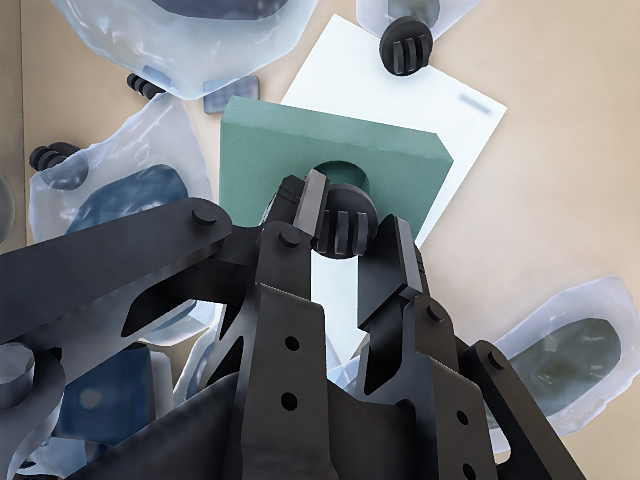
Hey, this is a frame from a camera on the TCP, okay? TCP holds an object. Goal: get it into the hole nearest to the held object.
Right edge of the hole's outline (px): (370,187)
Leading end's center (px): (339,217)
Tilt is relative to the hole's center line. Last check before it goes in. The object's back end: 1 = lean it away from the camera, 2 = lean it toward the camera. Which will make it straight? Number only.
1
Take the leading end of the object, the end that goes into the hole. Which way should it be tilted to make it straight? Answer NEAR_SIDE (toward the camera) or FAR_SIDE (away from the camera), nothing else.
NEAR_SIDE
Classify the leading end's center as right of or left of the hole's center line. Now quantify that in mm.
0 mm
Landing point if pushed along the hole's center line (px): (336,195)
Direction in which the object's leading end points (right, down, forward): [-0.01, -0.43, 0.90]
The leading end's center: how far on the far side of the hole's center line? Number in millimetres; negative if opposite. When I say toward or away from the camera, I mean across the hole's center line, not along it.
2
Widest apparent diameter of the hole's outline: 70 px
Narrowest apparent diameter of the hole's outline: 58 px
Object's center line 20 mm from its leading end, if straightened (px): (343,254)
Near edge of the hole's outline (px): (331,160)
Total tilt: 15.4°
